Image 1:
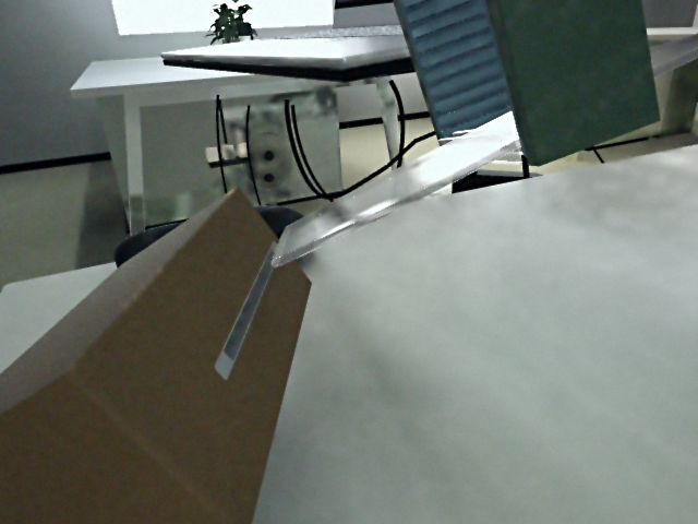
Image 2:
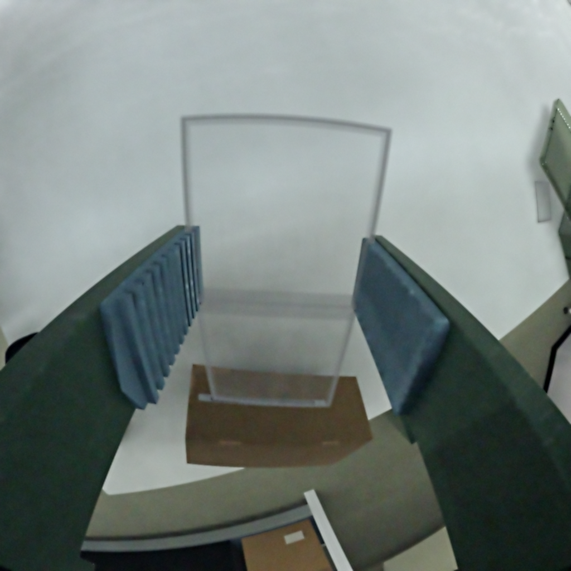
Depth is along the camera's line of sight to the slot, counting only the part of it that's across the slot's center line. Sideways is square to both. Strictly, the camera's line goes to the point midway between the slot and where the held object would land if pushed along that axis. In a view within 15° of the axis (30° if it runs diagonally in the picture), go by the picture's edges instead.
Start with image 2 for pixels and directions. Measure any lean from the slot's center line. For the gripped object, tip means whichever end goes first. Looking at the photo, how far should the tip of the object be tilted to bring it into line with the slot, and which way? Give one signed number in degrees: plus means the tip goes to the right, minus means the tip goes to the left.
-14°
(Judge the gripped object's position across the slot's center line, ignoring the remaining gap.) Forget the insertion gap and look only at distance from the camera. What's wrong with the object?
Too close to the camera.
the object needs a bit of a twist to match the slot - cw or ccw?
ccw
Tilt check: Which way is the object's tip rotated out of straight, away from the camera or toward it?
The tip is rotated 2° toward the camera.
